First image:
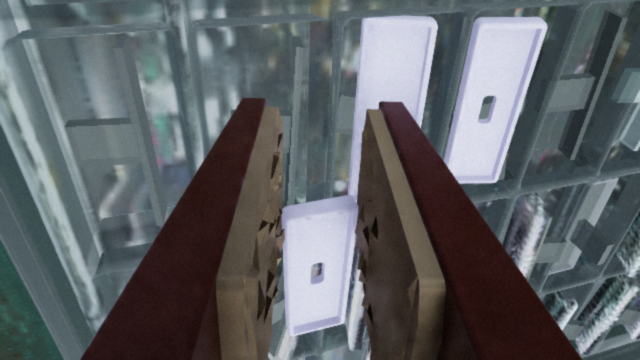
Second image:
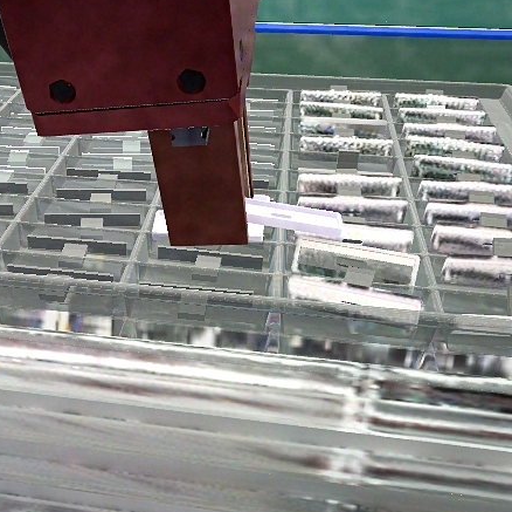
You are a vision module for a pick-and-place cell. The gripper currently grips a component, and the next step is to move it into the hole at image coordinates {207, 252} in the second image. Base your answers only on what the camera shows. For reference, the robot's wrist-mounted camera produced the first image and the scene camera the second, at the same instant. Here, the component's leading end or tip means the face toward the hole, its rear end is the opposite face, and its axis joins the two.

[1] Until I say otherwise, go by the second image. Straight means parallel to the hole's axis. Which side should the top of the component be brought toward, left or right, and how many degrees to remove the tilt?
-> Left, 6°
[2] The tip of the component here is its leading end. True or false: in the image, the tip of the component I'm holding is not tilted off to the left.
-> False
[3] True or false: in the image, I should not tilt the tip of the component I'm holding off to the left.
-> True
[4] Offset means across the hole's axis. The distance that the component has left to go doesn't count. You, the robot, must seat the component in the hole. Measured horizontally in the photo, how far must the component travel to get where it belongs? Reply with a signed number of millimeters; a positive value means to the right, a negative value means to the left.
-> -21.2 mm
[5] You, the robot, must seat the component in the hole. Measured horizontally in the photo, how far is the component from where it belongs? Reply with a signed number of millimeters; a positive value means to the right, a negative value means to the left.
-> +21.2 mm
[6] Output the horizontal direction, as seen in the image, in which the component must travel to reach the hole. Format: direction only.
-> left
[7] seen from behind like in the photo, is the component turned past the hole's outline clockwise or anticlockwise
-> anticlockwise
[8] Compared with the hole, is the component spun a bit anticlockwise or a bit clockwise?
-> anticlockwise
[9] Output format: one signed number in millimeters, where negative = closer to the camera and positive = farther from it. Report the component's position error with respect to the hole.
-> 5.4
